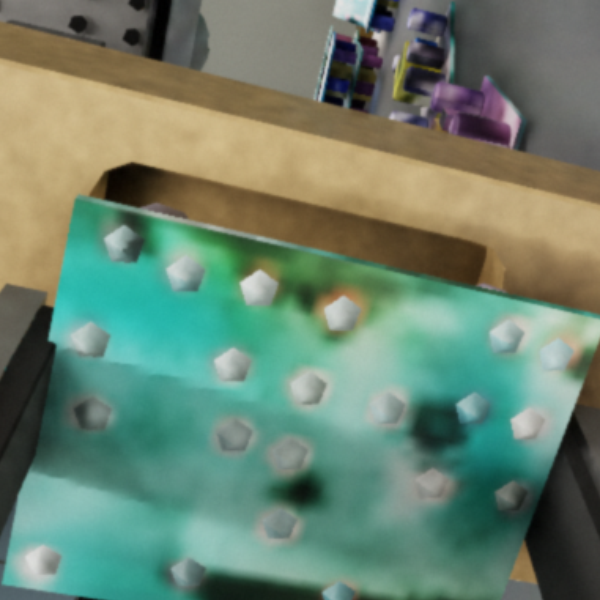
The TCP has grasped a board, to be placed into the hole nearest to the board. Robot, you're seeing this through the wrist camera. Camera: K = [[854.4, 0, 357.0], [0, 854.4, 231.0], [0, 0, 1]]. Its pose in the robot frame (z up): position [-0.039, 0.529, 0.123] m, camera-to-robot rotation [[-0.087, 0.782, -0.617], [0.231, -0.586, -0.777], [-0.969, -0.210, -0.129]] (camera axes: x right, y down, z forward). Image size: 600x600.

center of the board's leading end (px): [293, 376]
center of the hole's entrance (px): [276, 343]
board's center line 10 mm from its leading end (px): [295, 418]
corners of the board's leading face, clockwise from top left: [122, 191], [524, 290], [437, 532], [63, 461]
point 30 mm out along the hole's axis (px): [263, 495]
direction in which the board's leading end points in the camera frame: [-0.09, -0.30, 0.95]
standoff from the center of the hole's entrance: 7.4 mm
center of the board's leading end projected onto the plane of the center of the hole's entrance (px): [294, 346]
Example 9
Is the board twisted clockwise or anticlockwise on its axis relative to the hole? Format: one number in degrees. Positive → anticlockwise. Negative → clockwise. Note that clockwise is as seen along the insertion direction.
-2
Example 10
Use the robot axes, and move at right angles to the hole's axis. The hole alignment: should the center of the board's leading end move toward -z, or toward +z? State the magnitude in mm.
2.3 mm +z
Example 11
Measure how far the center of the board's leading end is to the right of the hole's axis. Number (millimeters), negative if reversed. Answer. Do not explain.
+2.2
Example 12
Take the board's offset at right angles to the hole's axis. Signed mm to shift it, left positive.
2.2 mm
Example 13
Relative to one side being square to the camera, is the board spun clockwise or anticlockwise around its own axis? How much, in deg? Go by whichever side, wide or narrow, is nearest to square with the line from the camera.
17° clockwise
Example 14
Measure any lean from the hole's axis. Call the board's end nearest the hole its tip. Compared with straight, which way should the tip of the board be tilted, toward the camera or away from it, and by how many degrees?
Toward the camera, 4°
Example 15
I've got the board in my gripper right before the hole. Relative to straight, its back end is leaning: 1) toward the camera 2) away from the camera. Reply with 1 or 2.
1
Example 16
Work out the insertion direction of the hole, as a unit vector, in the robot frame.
[-0.85, -0.52, 0.00]
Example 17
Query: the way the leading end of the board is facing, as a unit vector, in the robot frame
[-0.81, -0.59, 0.03]
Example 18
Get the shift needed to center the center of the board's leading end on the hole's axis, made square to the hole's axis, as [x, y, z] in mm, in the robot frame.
[0.0, 0.0, 2.3]
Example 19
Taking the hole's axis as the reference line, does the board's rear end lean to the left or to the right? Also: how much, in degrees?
2° right
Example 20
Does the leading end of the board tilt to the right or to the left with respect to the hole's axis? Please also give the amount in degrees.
2° left
